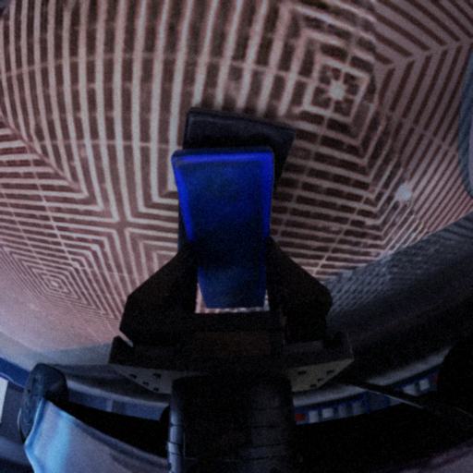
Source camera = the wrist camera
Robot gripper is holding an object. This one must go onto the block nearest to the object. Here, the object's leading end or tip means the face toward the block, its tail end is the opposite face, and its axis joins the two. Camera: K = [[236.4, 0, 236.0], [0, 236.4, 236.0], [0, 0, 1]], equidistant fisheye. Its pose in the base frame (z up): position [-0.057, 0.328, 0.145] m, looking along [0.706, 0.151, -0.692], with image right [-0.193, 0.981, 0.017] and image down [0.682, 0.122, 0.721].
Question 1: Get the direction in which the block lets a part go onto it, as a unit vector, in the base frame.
[0.00, 0.00, -1.00]
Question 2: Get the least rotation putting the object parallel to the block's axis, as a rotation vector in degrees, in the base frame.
[-1, 5, 0]
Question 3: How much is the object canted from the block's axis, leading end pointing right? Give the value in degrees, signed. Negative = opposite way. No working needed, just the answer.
0
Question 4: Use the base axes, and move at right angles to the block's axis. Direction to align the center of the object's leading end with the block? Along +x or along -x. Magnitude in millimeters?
-x, 12.9 mm
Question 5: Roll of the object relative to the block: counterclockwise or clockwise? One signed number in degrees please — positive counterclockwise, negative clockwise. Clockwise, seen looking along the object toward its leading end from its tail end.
14
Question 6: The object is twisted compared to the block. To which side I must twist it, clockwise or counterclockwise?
Clockwise
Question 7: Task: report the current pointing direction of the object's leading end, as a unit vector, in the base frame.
[0.09, 0.02, -1.00]
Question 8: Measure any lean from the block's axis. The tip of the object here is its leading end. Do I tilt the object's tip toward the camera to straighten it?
Yes.
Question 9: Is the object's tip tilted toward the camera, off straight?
No.
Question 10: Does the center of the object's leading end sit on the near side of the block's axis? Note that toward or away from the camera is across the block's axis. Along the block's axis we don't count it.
No
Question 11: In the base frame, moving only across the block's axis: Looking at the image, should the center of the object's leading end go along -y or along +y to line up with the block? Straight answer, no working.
-y
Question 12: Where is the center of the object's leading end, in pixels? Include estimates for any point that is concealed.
(229, 242)
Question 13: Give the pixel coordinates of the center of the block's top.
(222, 215)
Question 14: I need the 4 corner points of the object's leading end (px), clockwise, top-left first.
(173, 150), (271, 143), (264, 297), (206, 299)
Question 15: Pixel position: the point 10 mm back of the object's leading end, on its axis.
(229, 251)
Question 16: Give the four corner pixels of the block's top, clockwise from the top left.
(185, 112), (297, 132), (244, 275), (177, 268)
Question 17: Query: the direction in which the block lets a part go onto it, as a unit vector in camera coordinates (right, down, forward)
[-0.02, -0.72, 0.69]
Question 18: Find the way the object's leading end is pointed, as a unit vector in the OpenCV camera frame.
[-0.02, -0.65, 0.76]
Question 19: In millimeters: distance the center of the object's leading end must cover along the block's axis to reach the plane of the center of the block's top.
13.0 mm
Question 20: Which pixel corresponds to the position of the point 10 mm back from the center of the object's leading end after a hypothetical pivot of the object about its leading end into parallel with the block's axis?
(229, 252)
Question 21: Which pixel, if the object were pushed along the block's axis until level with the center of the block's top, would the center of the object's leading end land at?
(229, 229)
